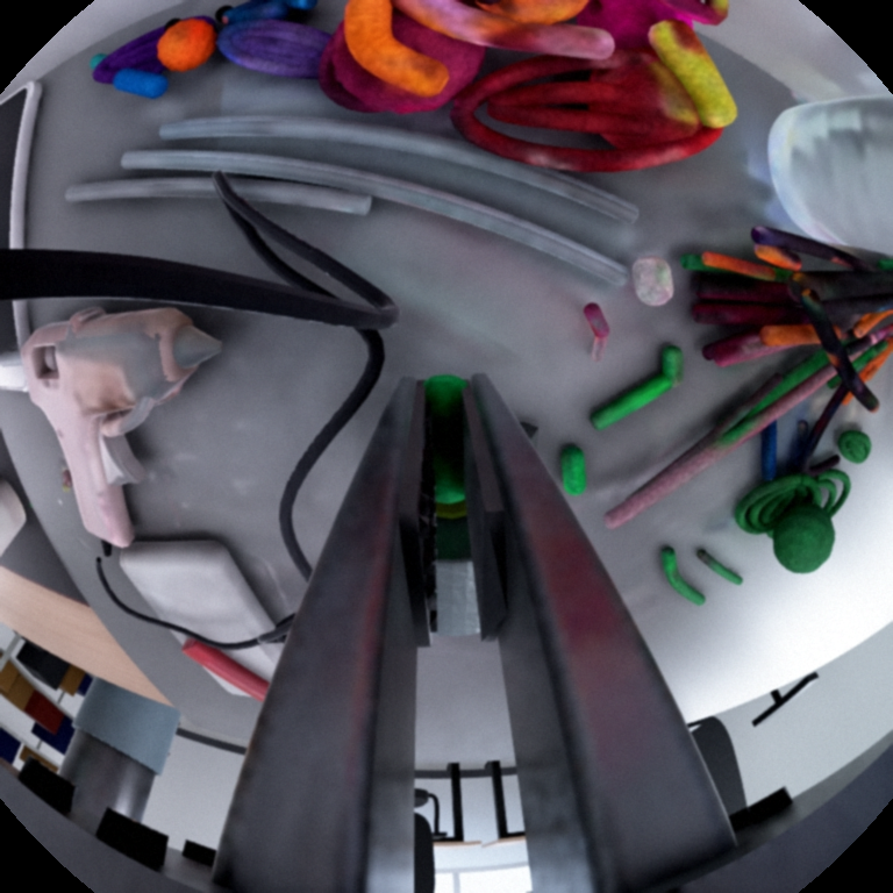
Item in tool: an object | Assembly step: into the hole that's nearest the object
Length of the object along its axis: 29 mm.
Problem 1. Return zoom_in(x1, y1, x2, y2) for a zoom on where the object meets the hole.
zoom_in(320, 340, 600, 620)
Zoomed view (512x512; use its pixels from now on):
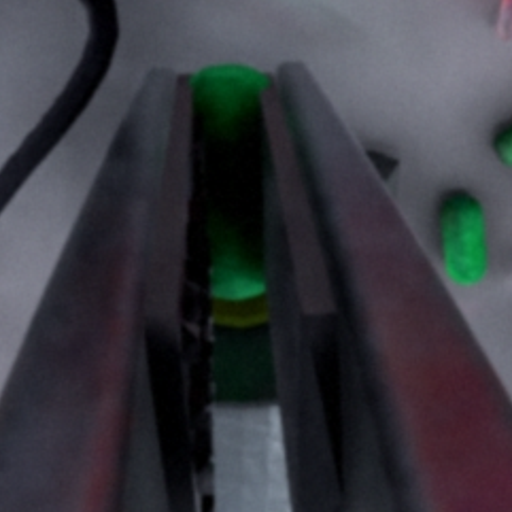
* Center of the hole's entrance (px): [237, 283]
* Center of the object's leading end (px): [235, 287]
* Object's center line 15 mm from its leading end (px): [231, 180]
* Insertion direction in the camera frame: [0.01, 0.88, 0.48]
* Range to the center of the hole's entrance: 10.5 cm
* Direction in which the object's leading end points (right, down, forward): [0.04, 0.91, 0.41]
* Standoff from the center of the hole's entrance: 7 mm
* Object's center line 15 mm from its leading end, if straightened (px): [234, 184]
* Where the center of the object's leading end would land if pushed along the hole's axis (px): [236, 327]

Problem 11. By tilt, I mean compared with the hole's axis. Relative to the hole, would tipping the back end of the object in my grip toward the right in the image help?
Yes

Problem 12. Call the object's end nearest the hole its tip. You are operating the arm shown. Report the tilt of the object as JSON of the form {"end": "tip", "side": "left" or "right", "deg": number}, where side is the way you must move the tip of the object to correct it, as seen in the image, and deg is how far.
{"end": "tip", "side": "left", "deg": 1.5}

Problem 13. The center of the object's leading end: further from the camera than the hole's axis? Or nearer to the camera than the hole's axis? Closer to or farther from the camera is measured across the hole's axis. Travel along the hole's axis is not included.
Nearer

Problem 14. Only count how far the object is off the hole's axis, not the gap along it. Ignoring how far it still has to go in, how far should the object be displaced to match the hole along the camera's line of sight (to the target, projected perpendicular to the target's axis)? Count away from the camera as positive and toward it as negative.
+10 mm

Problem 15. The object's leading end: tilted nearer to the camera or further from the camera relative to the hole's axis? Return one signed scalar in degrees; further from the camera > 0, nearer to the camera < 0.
-4.4

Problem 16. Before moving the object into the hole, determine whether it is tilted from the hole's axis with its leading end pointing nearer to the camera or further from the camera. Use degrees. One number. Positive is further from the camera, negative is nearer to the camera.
-4.4
